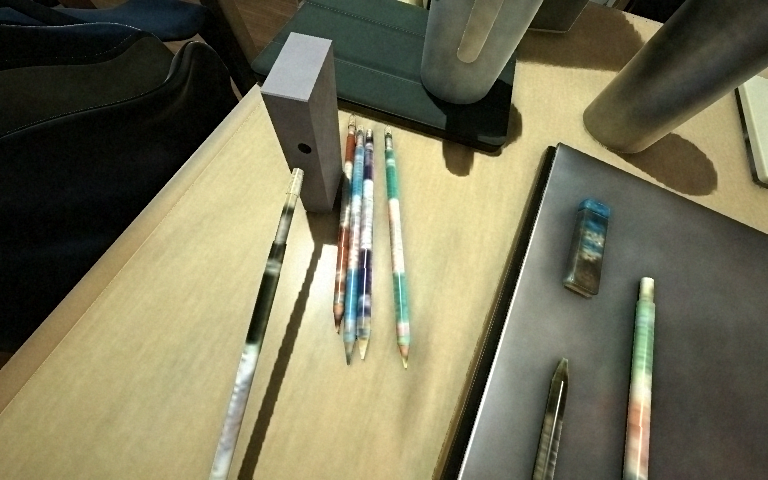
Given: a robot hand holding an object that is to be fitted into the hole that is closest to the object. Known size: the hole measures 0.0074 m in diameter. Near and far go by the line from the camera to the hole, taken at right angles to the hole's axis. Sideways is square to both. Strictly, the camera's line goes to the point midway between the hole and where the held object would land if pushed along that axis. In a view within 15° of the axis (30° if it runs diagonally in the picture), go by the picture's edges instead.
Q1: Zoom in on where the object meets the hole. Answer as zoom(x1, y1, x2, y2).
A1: zoom(240, 130, 340, 230)
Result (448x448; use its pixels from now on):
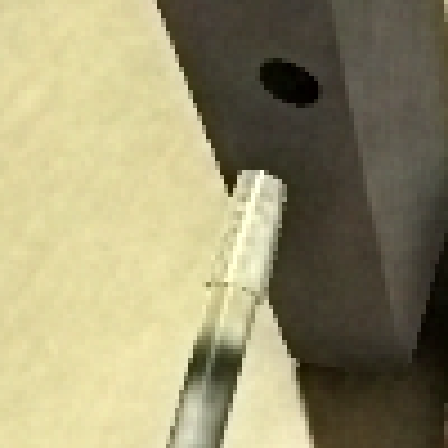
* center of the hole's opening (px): (289, 83)
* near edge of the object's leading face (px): (268, 169)
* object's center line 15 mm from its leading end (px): (234, 291)
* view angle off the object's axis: 68°
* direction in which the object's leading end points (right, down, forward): [0.17, -0.97, 0.19]
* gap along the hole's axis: 7.3 mm
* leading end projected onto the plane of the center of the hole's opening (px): (281, 131)
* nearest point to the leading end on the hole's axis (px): (271, 130)
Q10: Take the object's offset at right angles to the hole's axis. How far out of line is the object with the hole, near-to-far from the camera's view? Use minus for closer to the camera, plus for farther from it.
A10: +9.5 mm
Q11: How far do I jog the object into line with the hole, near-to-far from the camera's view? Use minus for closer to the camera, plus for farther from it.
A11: -9.5 mm
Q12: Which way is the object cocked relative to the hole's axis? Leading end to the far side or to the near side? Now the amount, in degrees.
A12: near side, 12°
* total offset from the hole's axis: 9.5 mm
